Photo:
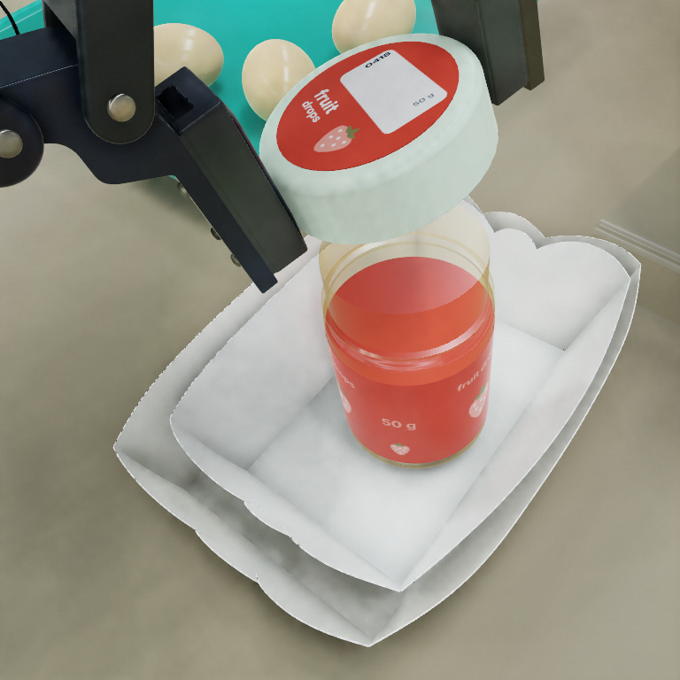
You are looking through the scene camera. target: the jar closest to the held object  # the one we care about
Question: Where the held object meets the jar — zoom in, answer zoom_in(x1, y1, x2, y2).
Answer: zoom_in(210, 20, 600, 410)
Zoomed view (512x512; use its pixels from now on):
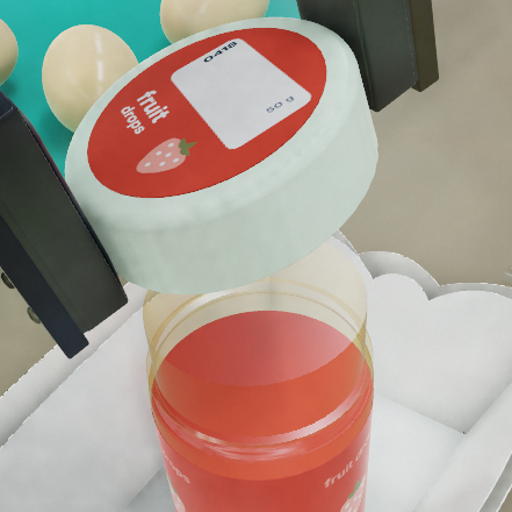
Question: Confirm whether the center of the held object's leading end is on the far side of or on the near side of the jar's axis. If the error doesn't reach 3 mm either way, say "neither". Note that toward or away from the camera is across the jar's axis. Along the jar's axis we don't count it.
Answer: far side
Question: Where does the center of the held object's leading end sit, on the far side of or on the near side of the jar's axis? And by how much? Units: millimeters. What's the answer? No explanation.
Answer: far side, 4 mm
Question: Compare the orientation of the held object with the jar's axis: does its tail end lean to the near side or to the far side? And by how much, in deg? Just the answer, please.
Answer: near side, 1 degree
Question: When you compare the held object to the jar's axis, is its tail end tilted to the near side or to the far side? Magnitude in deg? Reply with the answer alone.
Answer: near side, 1 degree
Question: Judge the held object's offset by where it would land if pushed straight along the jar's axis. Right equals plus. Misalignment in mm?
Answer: -2 mm
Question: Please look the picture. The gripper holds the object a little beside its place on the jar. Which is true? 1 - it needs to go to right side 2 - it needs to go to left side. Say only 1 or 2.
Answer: 1
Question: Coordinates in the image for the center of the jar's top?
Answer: (252, 300)
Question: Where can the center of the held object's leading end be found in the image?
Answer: (232, 186)
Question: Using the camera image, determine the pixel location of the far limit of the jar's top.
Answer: (245, 227)
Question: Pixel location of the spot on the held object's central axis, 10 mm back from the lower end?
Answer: (214, 144)
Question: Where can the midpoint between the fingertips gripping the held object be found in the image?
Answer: (239, 217)
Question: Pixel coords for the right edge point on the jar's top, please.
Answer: (367, 287)
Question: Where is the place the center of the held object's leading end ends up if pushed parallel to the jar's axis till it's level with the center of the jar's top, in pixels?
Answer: (242, 288)
